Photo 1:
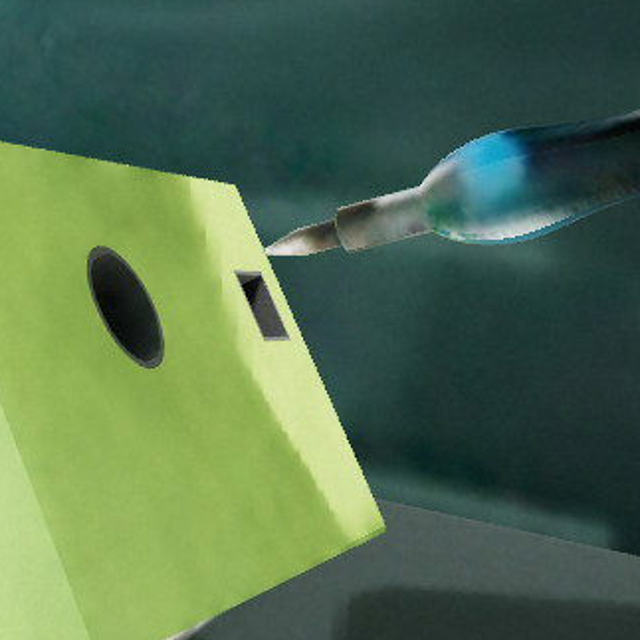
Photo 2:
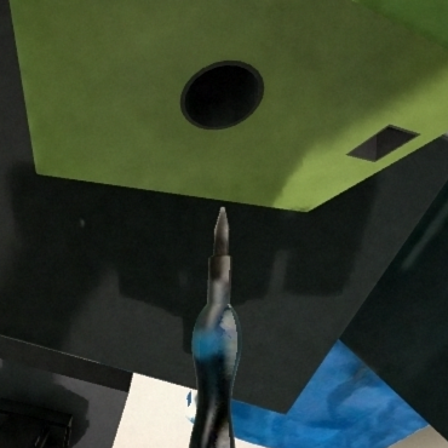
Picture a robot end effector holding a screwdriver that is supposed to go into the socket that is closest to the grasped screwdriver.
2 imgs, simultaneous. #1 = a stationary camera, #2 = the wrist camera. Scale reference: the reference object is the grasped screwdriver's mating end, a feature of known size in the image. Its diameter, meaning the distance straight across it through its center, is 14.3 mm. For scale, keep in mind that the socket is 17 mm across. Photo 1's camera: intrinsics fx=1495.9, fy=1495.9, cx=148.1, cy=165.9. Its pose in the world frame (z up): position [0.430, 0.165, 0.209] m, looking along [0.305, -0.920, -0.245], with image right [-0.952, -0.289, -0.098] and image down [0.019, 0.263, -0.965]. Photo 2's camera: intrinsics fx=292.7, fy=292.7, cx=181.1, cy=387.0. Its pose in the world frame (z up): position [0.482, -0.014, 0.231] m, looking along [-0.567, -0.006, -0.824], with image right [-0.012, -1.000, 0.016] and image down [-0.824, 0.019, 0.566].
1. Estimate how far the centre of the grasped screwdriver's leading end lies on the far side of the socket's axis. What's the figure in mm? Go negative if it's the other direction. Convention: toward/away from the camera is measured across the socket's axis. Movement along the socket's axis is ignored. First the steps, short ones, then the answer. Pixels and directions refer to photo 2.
Photo 2: leading end at (222, 207), socket at (221, 100)
Photo 1: leading end at (266, 251), socket at (126, 306)
Let g be the gap along the axis, d the offset away from photo 2's camera, and s the offset to the right in photo 2
s ≈ -0.4 mm
In photo 2 it looks 19.3 mm out along the axis: 0.81 g + 0.58 d = 19.3
In photo 1 it looks 2.0 mm across the axis (down is positive): 0.94 d - 0.33 s = 2.0
Solving: g = 22.4 mm, d = 2.0 mm
Final answer: +2.0
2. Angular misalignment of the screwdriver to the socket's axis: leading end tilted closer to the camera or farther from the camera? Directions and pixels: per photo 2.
Closer
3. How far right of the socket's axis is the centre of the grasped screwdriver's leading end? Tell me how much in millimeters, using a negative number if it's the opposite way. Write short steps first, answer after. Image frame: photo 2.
Leading end at (222, 207), socket at (221, 100)
Gap along the axis ≈ 22.3 mm
Pushed straight in, it lands at (219, 107)
Its miss has a component of 1.9 px left
Scale that way ≈ 4.35 px/mm
Offset = 1.9 / 4.35 = 0.4 mm
Final answer: -0.4
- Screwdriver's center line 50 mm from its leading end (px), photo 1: (633, 154)
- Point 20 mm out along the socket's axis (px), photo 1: (244, 245)
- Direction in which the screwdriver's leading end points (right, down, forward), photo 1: [-0.89, 0.26, 0.38]
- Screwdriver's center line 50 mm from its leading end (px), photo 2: (213, 394)
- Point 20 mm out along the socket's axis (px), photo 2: (224, 193)
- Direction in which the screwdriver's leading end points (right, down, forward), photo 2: [0.01, -0.94, -0.33]
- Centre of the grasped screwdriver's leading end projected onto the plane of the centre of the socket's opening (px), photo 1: (133, 319)
